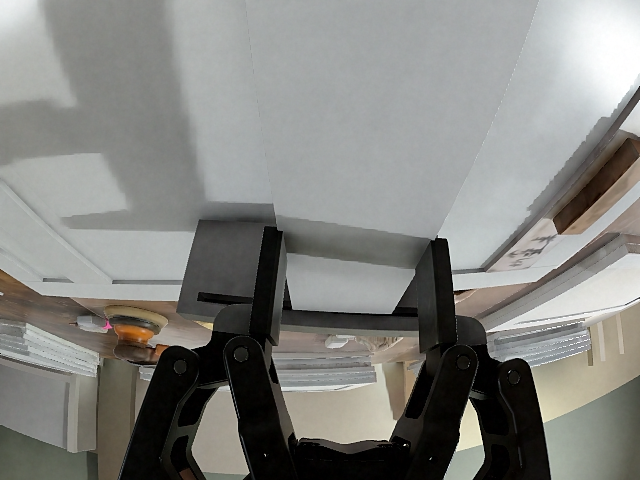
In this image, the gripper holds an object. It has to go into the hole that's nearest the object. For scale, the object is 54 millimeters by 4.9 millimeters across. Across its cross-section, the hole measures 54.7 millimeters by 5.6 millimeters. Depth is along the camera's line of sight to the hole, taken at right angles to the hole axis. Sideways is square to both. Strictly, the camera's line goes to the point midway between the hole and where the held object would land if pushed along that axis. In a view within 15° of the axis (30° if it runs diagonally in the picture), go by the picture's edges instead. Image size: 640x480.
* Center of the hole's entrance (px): (380, 311)
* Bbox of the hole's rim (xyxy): [331, 303, 428, 317]
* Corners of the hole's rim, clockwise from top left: (331, 303), (427, 307), (428, 317), (331, 313)
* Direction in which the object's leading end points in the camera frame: [-0.01, 0.54, 0.84]
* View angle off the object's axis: 21 degrees
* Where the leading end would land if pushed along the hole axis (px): (342, 308)
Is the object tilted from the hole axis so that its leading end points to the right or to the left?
Right
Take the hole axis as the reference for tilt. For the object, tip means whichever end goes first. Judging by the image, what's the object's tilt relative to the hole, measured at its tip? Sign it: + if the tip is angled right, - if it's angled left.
2°
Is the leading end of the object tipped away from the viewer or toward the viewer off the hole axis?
Toward
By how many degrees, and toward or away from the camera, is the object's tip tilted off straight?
3 degrees, toward the camera.
